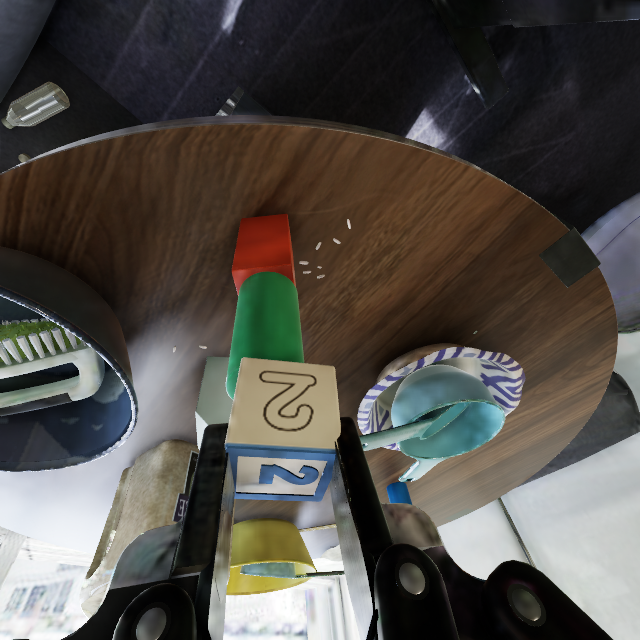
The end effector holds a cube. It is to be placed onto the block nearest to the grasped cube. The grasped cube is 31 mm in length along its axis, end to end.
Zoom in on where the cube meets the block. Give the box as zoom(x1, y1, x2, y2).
zoom(200, 330, 390, 520)
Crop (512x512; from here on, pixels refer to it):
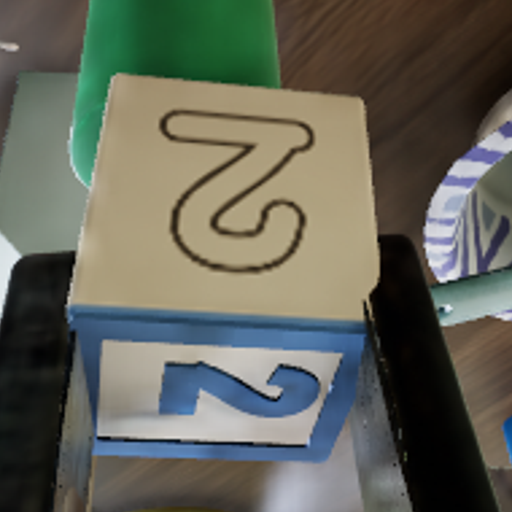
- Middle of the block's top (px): [179, 160]
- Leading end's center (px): [226, 161]
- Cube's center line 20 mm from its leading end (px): [219, 301]
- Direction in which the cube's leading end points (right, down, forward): [-0.04, -0.64, 0.77]
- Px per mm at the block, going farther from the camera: 4.7
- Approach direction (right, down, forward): [-0.11, -0.64, 0.76]
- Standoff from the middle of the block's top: 2.4 mm
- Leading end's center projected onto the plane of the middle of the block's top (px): [226, 146]
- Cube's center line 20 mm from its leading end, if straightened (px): [230, 301]
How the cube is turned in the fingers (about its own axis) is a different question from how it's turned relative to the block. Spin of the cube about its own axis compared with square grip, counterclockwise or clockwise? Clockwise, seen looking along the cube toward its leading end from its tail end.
Clockwise
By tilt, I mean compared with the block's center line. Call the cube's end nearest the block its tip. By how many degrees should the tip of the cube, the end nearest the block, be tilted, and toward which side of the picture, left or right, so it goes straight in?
4° to the left
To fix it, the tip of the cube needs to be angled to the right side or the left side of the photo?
It needs to be angled to the left side.
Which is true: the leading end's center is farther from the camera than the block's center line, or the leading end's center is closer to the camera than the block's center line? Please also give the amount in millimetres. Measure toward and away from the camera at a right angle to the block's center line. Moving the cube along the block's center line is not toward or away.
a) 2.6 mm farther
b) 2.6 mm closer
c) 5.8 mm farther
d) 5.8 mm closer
b
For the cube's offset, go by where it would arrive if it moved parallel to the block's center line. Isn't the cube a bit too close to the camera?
Yes
